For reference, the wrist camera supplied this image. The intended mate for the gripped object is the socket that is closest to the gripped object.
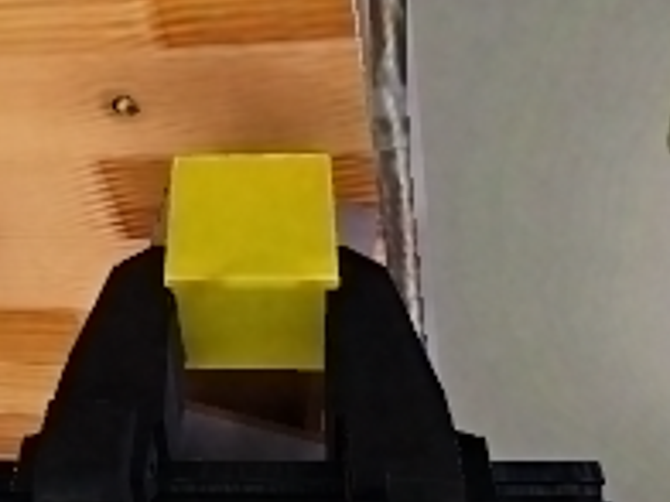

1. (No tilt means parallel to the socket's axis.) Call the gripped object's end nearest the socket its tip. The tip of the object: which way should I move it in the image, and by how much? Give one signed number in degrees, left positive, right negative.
12.9°

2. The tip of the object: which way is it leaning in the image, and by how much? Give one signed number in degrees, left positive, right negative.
-12.9°

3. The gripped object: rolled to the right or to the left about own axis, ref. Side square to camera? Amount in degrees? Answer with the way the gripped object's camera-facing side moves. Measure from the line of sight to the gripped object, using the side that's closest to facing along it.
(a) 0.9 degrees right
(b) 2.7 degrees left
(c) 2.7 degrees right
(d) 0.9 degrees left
b

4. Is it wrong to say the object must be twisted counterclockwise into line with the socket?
Yes

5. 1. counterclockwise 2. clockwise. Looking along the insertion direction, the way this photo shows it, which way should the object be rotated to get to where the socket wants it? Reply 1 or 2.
2

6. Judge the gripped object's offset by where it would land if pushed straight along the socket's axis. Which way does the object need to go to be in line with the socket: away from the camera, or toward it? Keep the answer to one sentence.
It needs to go toward the camera.

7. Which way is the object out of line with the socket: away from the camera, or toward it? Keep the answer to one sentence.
It is out of line away from the camera.

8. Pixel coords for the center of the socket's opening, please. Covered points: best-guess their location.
[247, 336]

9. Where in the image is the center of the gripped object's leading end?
[254, 305]

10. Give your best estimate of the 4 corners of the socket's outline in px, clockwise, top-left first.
[183, 250], [335, 287], [321, 433], [149, 390]

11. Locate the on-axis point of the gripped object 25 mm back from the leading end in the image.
[250, 225]

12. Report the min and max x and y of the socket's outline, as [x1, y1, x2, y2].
[149, 250, 335, 433]

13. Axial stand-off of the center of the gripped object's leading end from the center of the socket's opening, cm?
0.48 cm

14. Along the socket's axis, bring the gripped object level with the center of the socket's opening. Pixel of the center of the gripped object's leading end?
[249, 319]
